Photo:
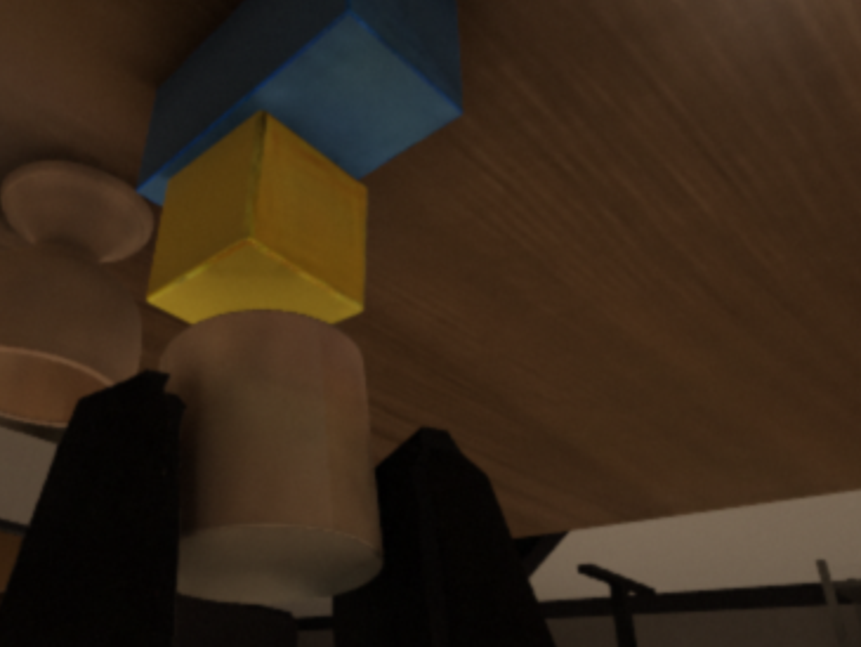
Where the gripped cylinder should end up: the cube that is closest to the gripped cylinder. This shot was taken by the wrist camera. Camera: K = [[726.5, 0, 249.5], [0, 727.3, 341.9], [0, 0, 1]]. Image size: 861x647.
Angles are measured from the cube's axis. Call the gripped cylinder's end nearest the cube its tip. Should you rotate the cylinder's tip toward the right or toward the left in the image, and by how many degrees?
Toward the right, 5°
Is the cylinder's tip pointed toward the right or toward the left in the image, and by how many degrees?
Toward the left, 5°
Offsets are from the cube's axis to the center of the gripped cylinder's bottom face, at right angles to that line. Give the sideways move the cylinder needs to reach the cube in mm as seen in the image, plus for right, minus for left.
-2 mm
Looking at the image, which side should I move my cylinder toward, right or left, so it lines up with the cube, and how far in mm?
Left, 2 mm
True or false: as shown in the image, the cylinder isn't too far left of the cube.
True
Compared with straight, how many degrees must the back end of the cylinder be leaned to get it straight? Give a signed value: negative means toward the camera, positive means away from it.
+7°
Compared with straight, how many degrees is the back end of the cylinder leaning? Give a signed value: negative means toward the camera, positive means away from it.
-7°
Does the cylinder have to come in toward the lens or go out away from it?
out
